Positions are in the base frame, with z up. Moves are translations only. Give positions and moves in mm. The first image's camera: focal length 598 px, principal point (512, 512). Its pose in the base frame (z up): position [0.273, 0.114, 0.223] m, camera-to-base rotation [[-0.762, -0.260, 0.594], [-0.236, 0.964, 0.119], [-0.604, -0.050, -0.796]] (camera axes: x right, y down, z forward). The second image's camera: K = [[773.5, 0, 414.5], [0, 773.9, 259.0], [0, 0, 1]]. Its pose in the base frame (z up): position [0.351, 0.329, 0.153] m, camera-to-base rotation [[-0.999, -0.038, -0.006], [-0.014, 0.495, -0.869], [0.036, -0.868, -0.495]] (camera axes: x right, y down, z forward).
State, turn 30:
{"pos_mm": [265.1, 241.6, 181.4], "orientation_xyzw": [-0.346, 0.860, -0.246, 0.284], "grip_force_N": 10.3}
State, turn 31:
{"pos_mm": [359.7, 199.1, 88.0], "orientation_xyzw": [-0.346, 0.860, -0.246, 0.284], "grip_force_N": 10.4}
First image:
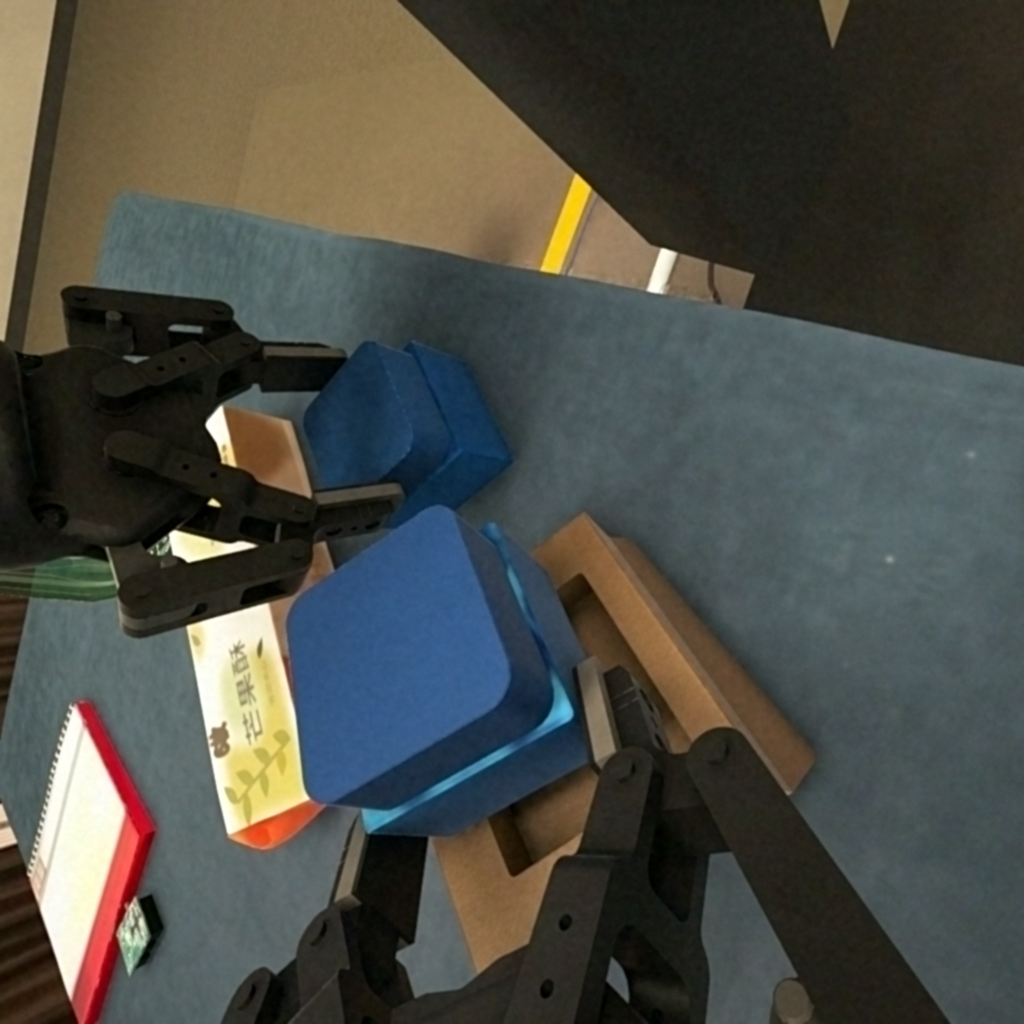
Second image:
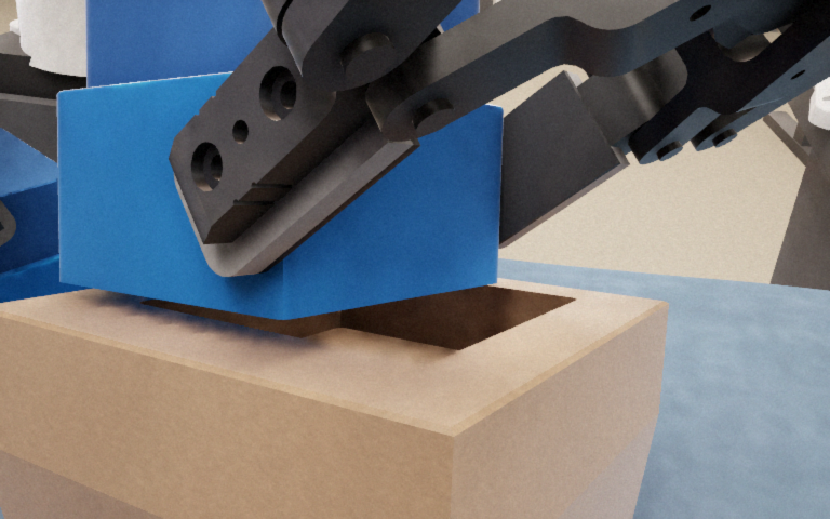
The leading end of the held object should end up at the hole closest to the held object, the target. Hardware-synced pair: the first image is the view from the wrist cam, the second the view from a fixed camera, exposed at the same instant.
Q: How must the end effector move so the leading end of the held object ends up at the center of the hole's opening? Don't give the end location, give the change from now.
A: [-17.3, -0.6, -4.0]

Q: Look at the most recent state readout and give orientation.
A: [-0.346, 0.860, -0.246, 0.284]

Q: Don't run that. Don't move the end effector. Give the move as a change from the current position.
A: [0.0, 0.0, 0.0]

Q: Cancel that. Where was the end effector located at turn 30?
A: [265.1, 241.6, 181.4]
